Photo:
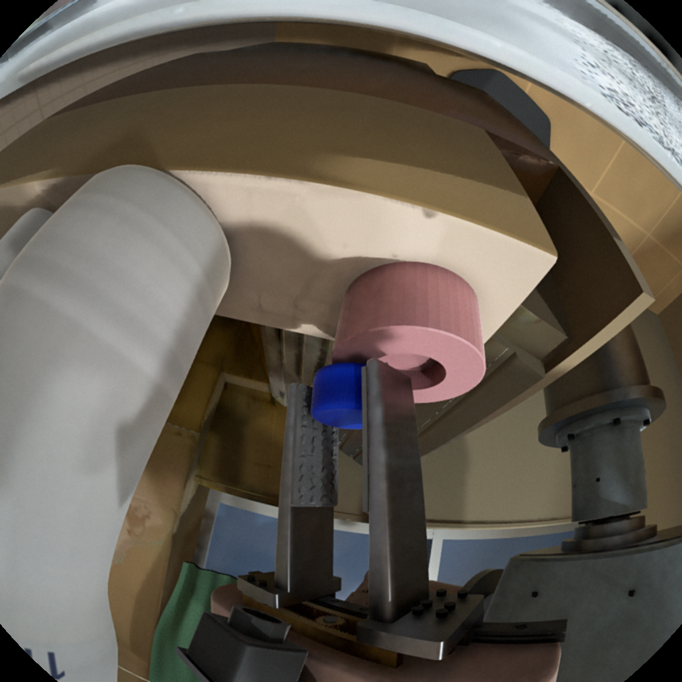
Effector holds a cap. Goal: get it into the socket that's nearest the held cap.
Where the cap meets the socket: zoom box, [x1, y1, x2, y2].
[190, 230, 530, 570]
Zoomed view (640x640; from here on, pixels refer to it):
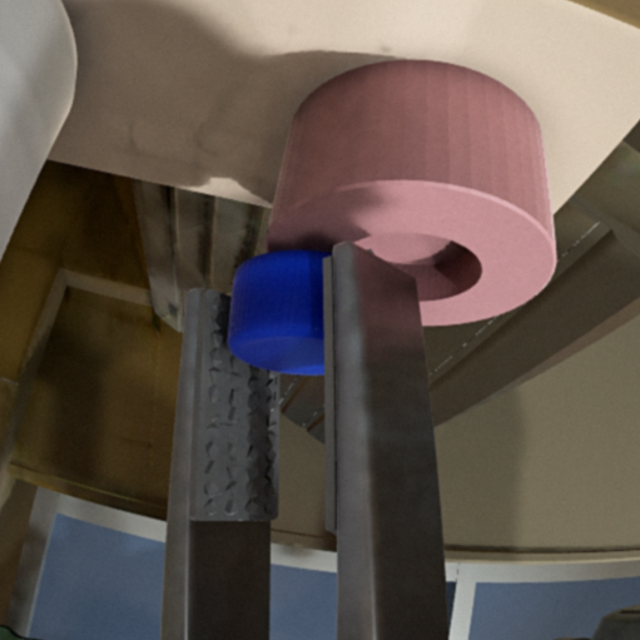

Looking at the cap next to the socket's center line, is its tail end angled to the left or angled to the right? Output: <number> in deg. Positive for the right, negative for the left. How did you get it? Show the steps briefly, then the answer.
Leading end at (305, 283)
10 mm back along its center line: (302, 326)
If it were straight, that would be at (298, 325)
The difference has a component of 4.6 px to the right
At about 4.72 px/mm, that's 4.6 / 4.72 = 1.0 mm
Its tail end leans asin(1.0 / 10) = 6° that way, so its leading end points to the left
Answer: 6

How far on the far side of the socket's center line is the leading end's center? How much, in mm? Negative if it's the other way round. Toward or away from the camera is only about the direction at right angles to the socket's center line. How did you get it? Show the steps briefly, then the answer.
Leading end at (305, 283), socket at (409, 270)
Gap along the axis ≈ 5.5 mm
Pushed straight in, it lands at (309, 261)
Its miss has a component of 2.2 px further from the camera
Scale that way ≈ 2.11 px/mm
Offset = 2.2 / 2.11 = 1.0 mm
Answer: 1.0

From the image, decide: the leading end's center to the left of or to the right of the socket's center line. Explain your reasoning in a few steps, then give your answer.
Leading end at (305, 283), socket at (409, 270)
Gap along the axis ≈ 5.5 mm
Pushed straight in, it lands at (309, 261)
Its miss has a component of 101.1 px to the left
Scale that way ≈ 4.51 px/mm
Offset = 101.1 / 4.51 = 22.4 mm
Answer: left

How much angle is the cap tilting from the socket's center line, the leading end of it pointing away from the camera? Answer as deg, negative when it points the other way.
-1
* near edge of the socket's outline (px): (420, 233)
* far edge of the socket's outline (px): (400, 300)
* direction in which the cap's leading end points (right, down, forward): [0.07, -0.85, 0.52]
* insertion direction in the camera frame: [0.17, -0.83, 0.53]
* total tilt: 6°
